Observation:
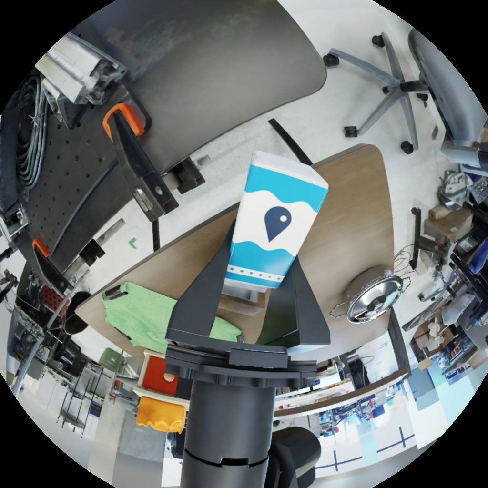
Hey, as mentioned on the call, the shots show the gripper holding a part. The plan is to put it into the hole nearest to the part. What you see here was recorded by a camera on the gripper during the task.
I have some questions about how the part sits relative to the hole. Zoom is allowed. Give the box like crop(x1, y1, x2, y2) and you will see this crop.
crop(170, 120, 390, 340)
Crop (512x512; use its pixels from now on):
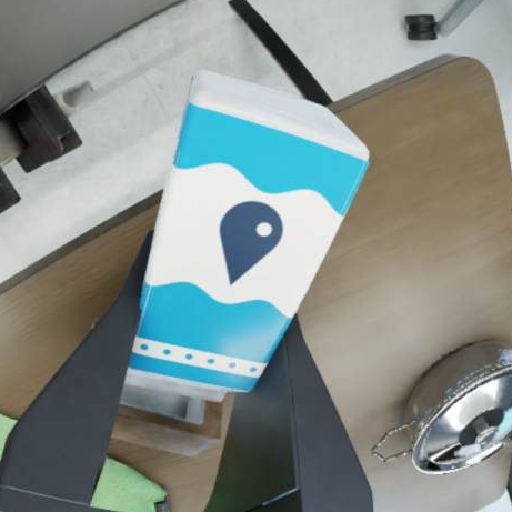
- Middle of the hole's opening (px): (156, 390)
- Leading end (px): (171, 392)
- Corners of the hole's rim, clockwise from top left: (113, 358), (202, 384), (198, 422), (104, 397)
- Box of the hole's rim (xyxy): [104, 358, 202, 422]
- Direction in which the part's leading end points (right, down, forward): [-0.23, 0.77, 0.60]
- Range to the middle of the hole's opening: 17.8 cm
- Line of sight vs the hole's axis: 29°

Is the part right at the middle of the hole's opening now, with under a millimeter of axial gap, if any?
No
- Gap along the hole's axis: 14.3 mm
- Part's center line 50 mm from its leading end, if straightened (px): (233, 325)
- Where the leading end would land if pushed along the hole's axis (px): (159, 405)
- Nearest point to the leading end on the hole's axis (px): (168, 376)

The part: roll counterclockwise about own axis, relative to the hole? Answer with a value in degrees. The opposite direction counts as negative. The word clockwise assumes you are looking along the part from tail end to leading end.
0

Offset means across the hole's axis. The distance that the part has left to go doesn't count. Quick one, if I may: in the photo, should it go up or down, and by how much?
Up, 6.0 mm

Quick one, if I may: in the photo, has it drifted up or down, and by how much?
Down, 6.0 mm

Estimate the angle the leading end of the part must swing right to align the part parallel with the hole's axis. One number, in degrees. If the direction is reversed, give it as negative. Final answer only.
-6

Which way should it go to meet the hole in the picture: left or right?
Left

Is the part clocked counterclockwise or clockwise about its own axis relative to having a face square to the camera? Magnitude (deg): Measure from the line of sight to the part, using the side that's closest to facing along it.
Counterclockwise, 13°

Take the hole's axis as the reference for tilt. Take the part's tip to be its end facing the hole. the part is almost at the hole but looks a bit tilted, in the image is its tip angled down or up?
its tip is angled down.

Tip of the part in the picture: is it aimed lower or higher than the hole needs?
lower
